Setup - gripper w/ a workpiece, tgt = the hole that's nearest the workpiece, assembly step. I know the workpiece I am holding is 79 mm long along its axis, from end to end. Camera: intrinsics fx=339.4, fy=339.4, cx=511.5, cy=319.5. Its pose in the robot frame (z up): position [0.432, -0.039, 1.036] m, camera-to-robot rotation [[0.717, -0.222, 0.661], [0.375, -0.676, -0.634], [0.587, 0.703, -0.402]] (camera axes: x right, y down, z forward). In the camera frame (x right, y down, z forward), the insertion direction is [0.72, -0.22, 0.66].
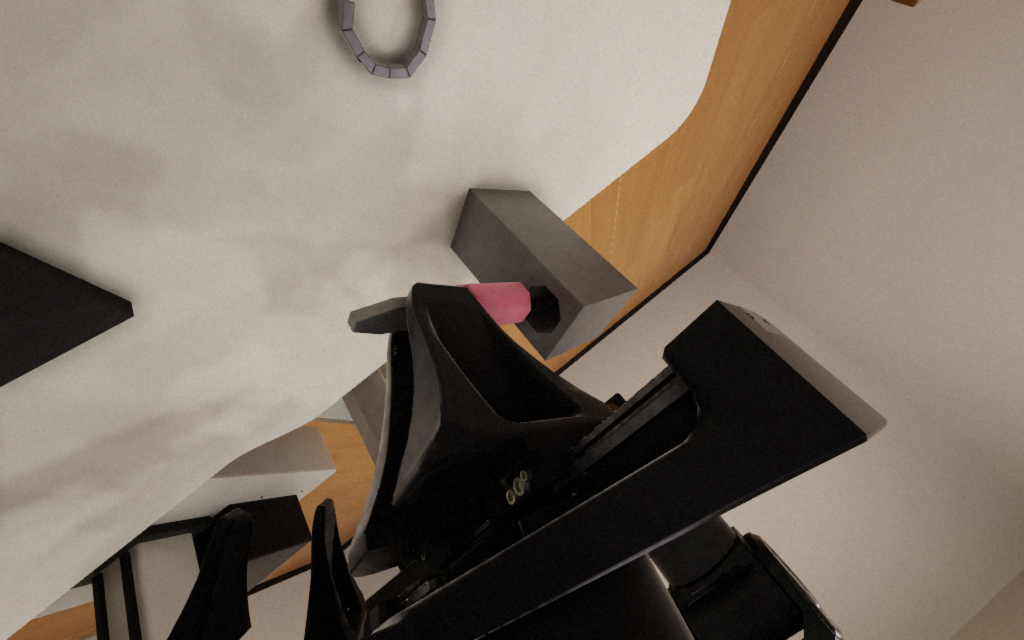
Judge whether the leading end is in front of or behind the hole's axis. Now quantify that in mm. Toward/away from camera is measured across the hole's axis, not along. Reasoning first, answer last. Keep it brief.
Leading end at [516, 302], hole at [540, 309]
Gap along the axis ≈ 12.0 mm
Pushed straight in, it lands at [533, 297]
Its miss has a component of 4.0 px away from the viewer
Scale that way ≈ 1.43 px/mm
Offset = 4.0 / 1.43 = 2.8 mm
=> 2.8 mm behind

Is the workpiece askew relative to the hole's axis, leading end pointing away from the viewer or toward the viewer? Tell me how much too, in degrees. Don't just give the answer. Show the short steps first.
Leading end at [516, 302]
50 mm back along its center line: [430, 311]
If it were straight, that would be at [425, 326]
The difference has a component of 7.3 px toward the viewer
At about 1.26 px/mm, that's 7.3 / 1.26 = 5.8 mm
Its back end leans asin(5.8 / 50) = 7° that way, so its leading end points away from the viewer
=> 7° away

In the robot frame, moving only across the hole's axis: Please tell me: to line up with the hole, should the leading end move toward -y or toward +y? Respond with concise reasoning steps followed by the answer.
Move toward the bottom of the picture ≈ 7.0 mm, along [0.00, -0.56, 0.83]
Move away from the viewer ≈ -2.8 mm, along [0.00, -0.83, -0.56]
y: 7.0 × -0.56 + -2.8 × -0.83 = -1.6 mm
=> -y

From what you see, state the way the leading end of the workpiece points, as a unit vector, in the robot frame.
[0.99, -0.15, 0.01]

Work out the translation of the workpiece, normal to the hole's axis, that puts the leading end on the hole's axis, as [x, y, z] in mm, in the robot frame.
[0.0, -1.6, 7.3]

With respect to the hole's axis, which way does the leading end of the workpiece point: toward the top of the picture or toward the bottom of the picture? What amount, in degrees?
6° down

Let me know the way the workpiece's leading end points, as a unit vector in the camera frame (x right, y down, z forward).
[0.66, -0.11, 0.74]

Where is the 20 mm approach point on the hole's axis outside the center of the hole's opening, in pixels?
[512, 318]

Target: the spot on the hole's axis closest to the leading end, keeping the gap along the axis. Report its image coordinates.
[524, 314]
